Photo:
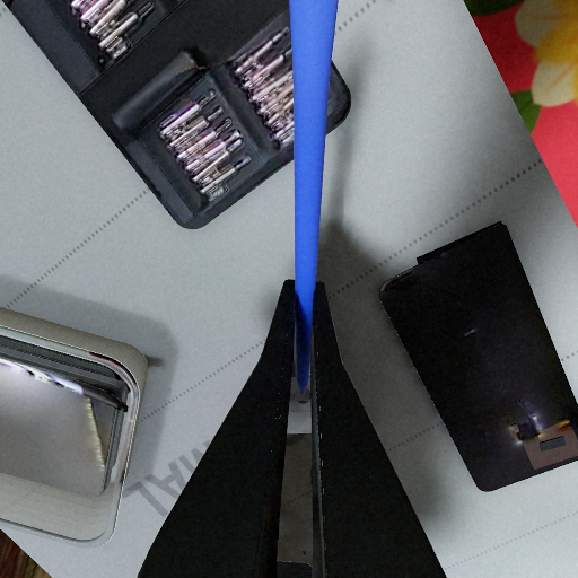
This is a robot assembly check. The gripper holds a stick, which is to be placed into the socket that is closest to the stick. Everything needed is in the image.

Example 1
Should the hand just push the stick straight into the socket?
Yes. It's lined up and straight, so slide it straight in.
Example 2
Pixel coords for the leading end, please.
(302, 392)
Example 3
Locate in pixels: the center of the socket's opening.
(302, 395)
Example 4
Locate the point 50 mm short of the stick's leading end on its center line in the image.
(303, 334)
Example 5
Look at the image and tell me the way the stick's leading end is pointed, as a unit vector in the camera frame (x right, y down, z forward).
[0.02, 0.65, 0.76]
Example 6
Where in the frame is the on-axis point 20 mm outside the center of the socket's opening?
(303, 376)
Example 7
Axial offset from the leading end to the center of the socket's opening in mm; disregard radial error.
3 mm
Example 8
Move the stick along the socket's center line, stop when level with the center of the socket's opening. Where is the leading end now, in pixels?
(302, 394)
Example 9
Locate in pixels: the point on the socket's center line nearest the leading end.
(302, 392)
